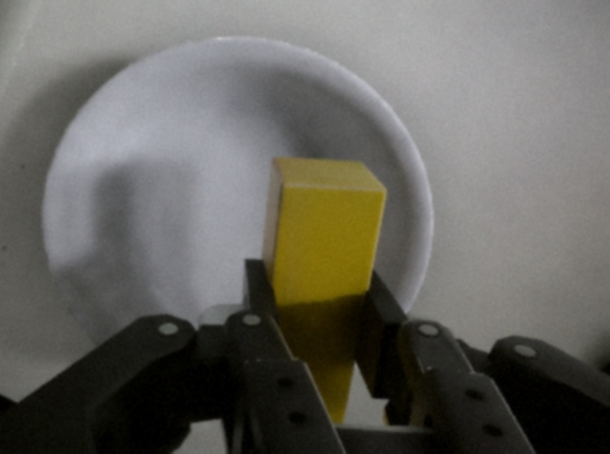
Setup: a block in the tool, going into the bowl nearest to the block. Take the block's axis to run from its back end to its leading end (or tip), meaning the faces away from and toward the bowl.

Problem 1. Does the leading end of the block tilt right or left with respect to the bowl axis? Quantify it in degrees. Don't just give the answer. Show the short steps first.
Leading end at [300, 282]
20 mm back along its center line: [310, 315]
If it were straight, that would be at [305, 313]
The difference has a component of 5.6 px right
At about 3.55 px/mm, that's 5.6 / 3.55 = 1.6 mm
Its back end leans asin(1.6 / 20) = 5° that way, so its leading end points left
Final answer: left, 5 deg
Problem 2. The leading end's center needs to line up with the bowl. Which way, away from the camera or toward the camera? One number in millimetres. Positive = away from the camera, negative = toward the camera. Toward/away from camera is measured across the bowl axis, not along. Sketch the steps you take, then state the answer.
Leading end at [300, 282], bowl at [231, 241]
Gap along the axis ≈ 19.9 mm
Pushed straight in, it lands at [296, 257]
Its miss has a component of 17.0 px away from the camera
Scale that way ≈ 2.61 px/mm
Offset = 17.0 / 2.61 = 6.5 mm
Final answer: -6.5
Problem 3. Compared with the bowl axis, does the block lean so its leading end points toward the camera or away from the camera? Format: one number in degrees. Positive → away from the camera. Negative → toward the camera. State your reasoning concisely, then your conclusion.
Leading end at [300, 282]
20 mm back along its center line: [310, 315]
If it were straight, that would be at [305, 313]
The difference has a component of 1.6 px away from the camera
At about 3.09 px/mm, that's 1.6 / 3.09 = 0.5 mm
Its back end leans asin(0.5 / 20) = 1° that way, so its leading end points toward the camera
Final answer: -1
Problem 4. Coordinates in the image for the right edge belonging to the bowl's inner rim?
[420, 236]
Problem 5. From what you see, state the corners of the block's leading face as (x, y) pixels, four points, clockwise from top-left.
[271, 155], [362, 160], [324, 388], [247, 385]
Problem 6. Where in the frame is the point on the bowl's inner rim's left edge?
[55, 246]
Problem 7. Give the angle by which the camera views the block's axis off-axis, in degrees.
29 deg
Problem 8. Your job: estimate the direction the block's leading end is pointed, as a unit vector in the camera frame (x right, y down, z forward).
[0.01, -0.37, 0.93]
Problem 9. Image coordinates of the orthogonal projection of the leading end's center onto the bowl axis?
[229, 265]
